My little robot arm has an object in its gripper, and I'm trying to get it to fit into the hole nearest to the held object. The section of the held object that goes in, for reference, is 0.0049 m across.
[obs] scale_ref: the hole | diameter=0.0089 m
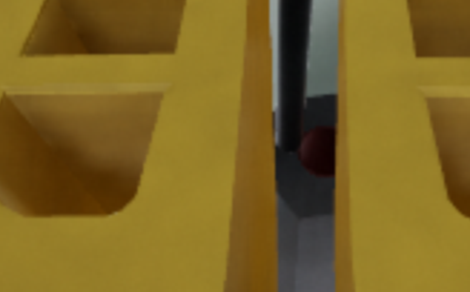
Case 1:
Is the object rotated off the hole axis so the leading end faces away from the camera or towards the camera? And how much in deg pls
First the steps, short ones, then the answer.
Leading end at (289, 145)
30 mm back along its center line: (294, 23)
If it were straight, that would be at (293, 40)
The difference has a component of 17.6 px away from the camera
At about 5.51 px/mm, that's 17.6 / 5.51 = 3.2 mm
Its rear end leans asin(3.2 / 30) = 6° that way, so its leading end points towards the camera
Final answer: towards, 6°
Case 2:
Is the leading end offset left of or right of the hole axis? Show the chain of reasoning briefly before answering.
Leading end at (289, 145), hole at (326, 151)
Gap along the axis ≈ 1.4 mm
Pushed straight in, it lands at (289, 149)
Its miss has a component of 36.9 px left
Scale that way ≈ 5.82 px/mm
Offset = 36.9 / 5.82 = 6.3 mm
Final answer: left
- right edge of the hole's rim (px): (352, 153)
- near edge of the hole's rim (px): (324, 175)
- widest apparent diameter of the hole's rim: 52 px
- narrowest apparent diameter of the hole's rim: 47 px
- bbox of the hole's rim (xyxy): [299, 128, 351, 175]
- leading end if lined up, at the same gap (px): (326, 146)
